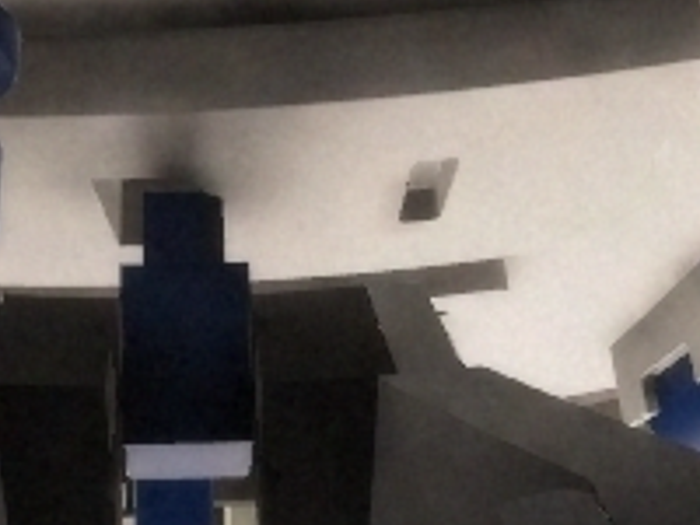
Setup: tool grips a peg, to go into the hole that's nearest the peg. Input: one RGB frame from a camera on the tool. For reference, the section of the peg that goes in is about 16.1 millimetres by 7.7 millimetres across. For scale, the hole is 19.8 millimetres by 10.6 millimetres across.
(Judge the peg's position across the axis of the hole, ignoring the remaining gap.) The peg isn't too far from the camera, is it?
No, it isn't.

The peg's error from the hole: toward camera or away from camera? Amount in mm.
Toward camera, 3 mm.

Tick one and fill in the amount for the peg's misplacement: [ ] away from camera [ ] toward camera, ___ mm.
Toward camera, 3 mm

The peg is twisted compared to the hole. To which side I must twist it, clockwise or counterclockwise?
Counterclockwise

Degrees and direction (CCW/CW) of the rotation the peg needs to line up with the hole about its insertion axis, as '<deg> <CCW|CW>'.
5 CCW

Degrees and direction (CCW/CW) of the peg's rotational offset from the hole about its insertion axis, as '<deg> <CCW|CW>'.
5 CW

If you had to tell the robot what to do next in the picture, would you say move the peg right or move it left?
I'd say move it left.

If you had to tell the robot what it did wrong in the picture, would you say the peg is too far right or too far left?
I'd say it's too far right.
